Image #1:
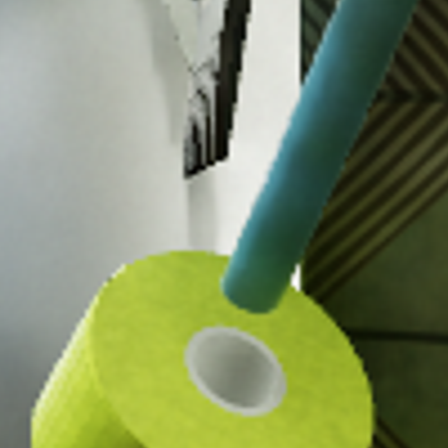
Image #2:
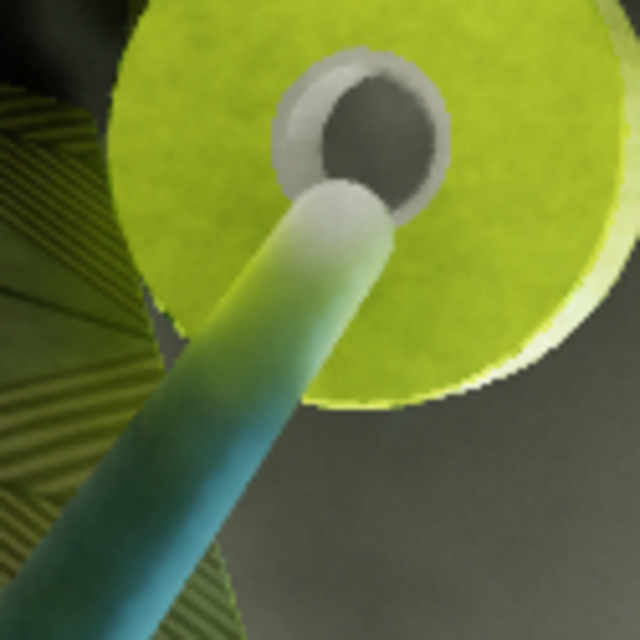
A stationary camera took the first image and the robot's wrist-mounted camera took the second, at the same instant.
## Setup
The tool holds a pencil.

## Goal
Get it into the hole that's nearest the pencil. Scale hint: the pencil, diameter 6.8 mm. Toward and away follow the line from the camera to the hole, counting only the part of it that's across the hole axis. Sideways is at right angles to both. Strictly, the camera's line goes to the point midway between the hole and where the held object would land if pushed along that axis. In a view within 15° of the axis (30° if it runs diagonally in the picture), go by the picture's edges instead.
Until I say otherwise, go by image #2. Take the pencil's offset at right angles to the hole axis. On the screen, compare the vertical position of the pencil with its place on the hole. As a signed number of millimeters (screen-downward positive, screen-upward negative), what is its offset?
+5.4 mm

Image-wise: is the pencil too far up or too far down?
Too far down

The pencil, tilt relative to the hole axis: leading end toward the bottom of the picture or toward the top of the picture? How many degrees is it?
up, 14°

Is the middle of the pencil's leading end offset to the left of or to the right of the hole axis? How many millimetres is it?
left, 0.1 mm
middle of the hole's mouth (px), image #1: [236, 370]
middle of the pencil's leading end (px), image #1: [247, 299]
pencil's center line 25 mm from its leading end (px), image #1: [337, 94]
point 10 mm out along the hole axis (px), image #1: [276, 312]
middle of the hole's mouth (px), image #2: [360, 142]
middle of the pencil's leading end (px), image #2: [341, 230]
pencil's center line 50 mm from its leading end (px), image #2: [177, 470]
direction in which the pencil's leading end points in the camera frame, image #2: [0.26, -0.42, 0.87]
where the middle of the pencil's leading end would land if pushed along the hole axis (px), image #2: [356, 230]
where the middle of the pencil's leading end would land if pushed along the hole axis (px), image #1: [227, 329]

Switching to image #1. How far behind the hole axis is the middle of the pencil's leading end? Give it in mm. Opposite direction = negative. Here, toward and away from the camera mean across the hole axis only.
4.4
